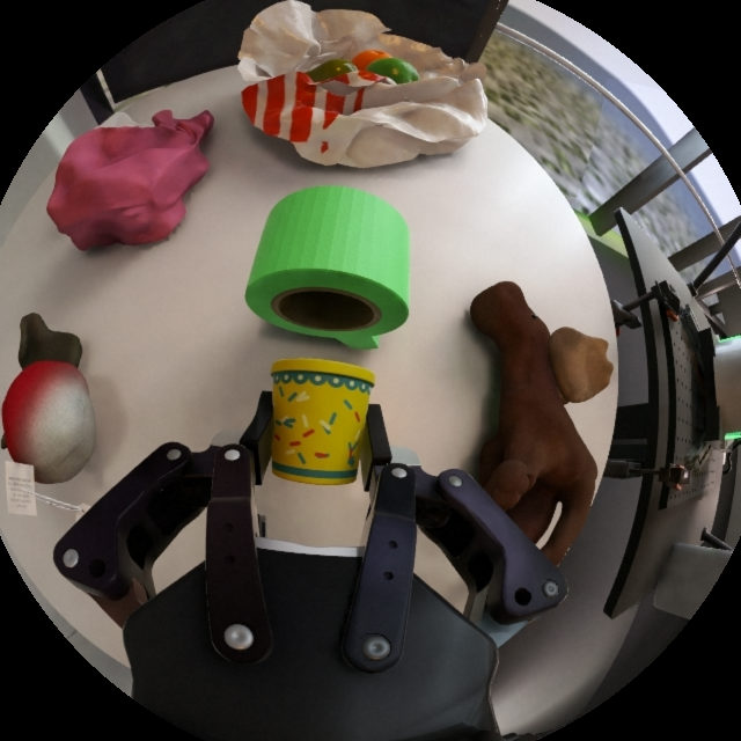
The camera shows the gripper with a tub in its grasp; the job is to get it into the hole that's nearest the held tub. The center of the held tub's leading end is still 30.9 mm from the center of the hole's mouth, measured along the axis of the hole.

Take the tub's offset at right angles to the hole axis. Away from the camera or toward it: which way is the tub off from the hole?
toward
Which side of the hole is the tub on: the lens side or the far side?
the lens side
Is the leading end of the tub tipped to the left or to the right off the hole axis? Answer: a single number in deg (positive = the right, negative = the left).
0
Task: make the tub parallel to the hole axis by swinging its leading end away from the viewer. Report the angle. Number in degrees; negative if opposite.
-1
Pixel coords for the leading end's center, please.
(323, 371)
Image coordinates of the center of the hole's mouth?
(325, 312)
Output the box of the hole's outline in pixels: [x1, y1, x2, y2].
[278, 290, 374, 329]
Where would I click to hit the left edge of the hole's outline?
(278, 307)
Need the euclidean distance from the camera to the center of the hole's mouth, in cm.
14.2 cm
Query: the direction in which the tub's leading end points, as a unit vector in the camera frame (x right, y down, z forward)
[0.08, -0.97, 0.21]
